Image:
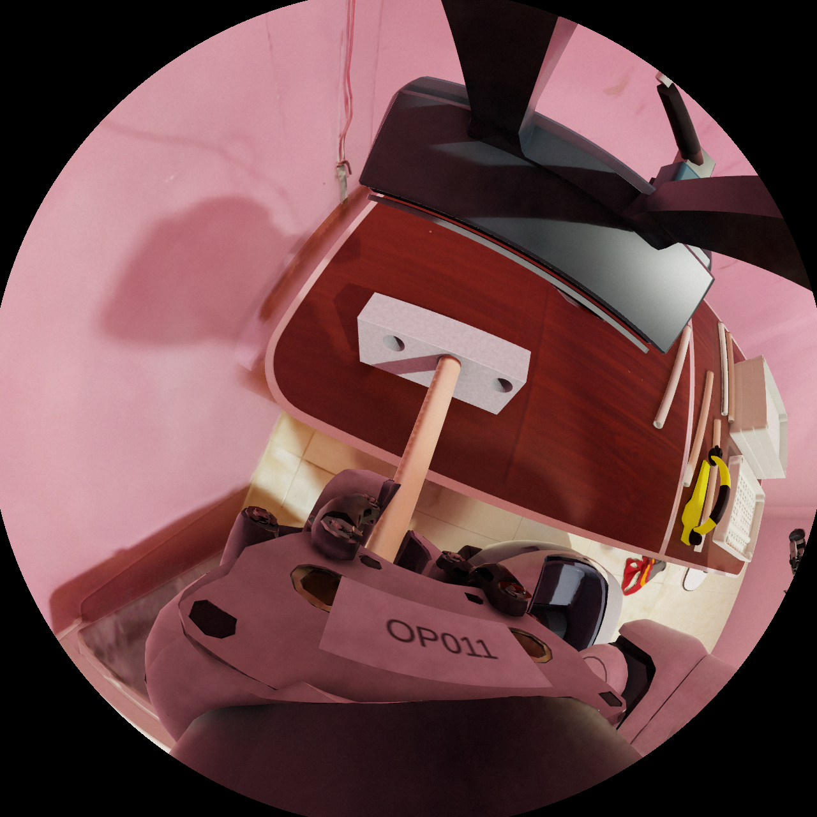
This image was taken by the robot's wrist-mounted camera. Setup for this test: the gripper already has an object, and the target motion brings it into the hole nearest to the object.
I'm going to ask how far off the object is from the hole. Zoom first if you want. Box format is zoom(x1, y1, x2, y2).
zoom(400, 310, 510, 420)
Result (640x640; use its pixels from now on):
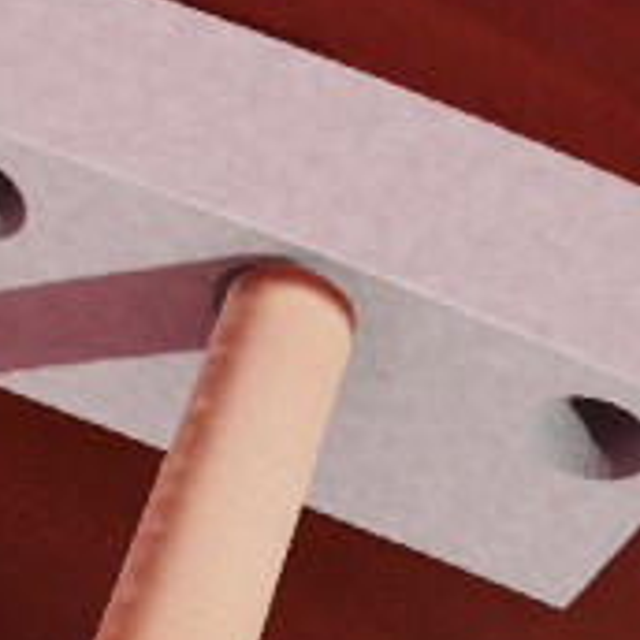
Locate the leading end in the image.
(291, 312)
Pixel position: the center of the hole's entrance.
(277, 312)
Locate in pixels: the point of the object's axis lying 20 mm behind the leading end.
(247, 441)
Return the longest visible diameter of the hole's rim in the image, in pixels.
141 px
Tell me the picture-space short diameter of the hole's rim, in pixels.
83 px
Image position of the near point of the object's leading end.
(307, 269)
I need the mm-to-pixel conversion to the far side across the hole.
4.9
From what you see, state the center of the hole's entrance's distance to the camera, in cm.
20.3 cm
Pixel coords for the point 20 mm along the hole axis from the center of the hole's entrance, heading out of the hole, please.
(226, 446)
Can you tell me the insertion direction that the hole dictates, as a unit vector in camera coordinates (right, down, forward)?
[0.36, -0.83, 0.43]
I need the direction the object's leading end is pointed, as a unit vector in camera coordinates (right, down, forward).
[0.33, -0.79, 0.52]
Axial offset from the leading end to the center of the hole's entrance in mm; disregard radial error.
3.0 mm
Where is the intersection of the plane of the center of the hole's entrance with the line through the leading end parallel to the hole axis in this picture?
(298, 293)
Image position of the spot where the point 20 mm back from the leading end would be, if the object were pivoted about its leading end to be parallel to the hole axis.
(240, 449)
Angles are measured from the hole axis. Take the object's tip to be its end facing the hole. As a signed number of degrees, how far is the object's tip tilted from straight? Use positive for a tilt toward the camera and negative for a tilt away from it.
-5.8°
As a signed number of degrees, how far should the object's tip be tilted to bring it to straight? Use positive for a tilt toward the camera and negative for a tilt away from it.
+5.8°
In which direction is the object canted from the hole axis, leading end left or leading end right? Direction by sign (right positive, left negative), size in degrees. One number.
-1.0
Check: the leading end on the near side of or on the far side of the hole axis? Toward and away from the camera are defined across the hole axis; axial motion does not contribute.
Near side
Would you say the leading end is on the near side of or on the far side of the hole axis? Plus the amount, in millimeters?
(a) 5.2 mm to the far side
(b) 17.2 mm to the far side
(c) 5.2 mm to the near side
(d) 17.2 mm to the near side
c
